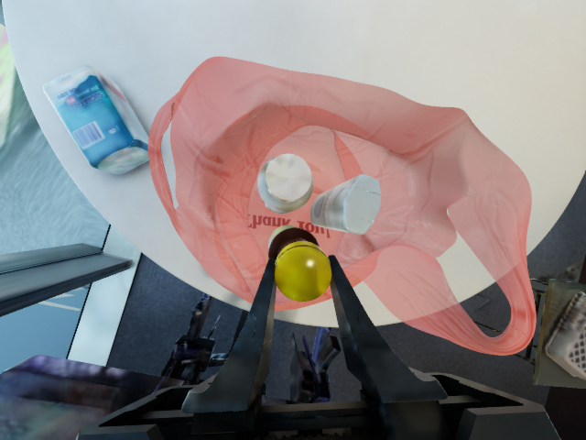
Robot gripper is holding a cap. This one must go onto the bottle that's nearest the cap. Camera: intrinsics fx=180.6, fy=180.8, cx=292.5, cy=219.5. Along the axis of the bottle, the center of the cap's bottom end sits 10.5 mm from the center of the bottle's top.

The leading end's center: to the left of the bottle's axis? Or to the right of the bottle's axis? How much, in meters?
Right, 0.0006 m

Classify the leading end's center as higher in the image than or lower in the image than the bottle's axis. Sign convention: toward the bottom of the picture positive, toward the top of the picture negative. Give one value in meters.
0.0025

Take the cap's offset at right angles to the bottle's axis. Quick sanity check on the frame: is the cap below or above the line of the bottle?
Below
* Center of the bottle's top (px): (299, 260)
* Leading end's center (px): (301, 266)
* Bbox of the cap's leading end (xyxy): [275, 241, 328, 291]
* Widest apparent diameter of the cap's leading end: 53 px
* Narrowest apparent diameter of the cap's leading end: 50 px
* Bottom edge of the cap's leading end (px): (301, 291)
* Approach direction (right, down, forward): [-0.12, -0.01, 0.99]
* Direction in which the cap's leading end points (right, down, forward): [-0.01, -0.16, 0.99]
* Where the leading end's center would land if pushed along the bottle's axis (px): (299, 263)
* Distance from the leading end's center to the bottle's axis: 0.0025 m
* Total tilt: 11°
